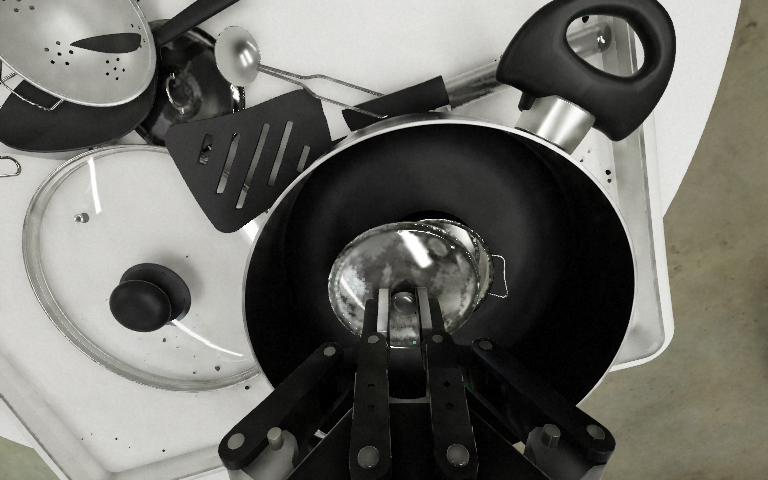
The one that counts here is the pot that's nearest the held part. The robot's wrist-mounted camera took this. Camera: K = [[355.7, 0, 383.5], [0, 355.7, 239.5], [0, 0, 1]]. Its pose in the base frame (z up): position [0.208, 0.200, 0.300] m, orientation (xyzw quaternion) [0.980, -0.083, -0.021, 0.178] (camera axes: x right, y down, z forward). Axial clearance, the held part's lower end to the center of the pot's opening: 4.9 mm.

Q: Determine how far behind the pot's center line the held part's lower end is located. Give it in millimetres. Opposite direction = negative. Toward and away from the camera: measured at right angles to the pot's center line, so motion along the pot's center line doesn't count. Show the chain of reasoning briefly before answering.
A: Leading end at (404, 290), pot at (437, 323)
Gap along the axis ≈ 4.9 mm
Pushed straight in, it lands at (403, 286)
Its miss has a component of 41.7 px toward the viewer
Scale that way ≈ 1.41 px/mm
Offset = 41.7 / 1.41 = 29.6 mm
Answer: -29.6
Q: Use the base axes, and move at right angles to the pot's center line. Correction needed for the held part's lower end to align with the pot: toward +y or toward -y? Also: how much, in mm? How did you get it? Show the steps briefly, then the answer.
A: Move to the right ≈ 16.4 mm, along [1.00, 0.01, 0.00]
Move away from the viewer ≈ 29.5 mm, along [0.01, -1.00, 0.00]
y: 16.4 × 0.01 + 29.5 × -1.0 = -29.3 mm
Answer: -y, 29.3 mm
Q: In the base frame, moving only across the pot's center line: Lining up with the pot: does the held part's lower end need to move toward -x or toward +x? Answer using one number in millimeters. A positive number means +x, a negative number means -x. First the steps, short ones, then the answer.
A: Move to the right ≈ 16.4 mm, along [1.00, 0.01, 0.00]
Move away from the viewer ≈ 29.5 mm, along [0.01, -1.00, 0.00]
x: 16.4 × 1.0 + 29.5 × 0.01 = 16.7 mm
Answer: 16.7
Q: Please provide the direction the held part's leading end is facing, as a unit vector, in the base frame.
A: [0.00, 0.11, -0.99]
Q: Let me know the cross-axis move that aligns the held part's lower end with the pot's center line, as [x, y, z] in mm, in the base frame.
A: [16.5, -29.4, 0.0]
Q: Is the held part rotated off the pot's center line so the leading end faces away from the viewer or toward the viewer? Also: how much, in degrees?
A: toward, 6°
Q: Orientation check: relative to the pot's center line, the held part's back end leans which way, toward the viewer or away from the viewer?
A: away
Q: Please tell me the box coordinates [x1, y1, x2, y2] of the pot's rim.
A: [247, 123, 634, 460]
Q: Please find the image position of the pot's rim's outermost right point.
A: (634, 295)
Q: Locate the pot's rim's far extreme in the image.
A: (456, 459)
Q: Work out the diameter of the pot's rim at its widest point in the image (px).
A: 390 px
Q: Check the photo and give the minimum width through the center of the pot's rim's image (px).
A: 333 px
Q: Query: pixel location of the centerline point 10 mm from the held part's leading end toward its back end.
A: (405, 300)
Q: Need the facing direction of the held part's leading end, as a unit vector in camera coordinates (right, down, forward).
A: [0.00, -0.45, 0.89]
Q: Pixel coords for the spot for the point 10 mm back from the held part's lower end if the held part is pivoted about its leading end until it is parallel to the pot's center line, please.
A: (405, 298)
